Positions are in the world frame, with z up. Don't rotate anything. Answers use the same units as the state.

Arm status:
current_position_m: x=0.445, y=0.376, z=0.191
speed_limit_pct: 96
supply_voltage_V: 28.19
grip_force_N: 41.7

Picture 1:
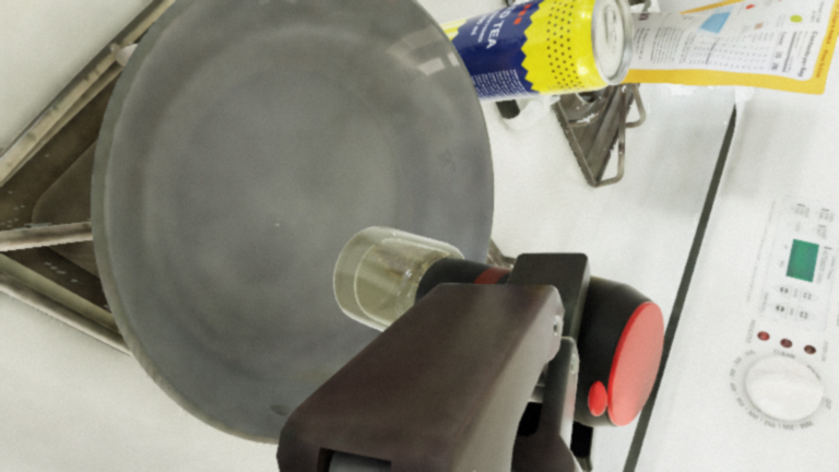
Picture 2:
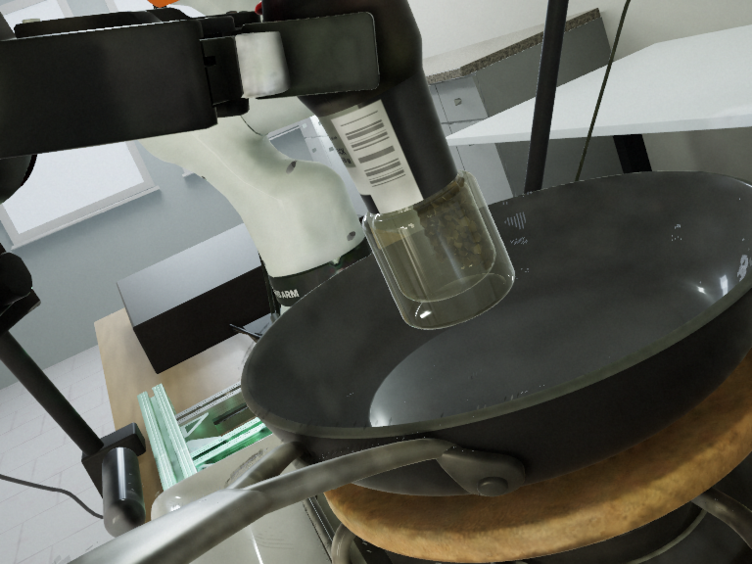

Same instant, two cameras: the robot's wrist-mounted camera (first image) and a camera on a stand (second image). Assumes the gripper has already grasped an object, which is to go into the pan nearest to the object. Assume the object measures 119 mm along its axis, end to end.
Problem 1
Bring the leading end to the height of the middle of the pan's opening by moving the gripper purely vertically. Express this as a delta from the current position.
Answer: x=0.000, y=0.000, z=-0.004

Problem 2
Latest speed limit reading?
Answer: 96%
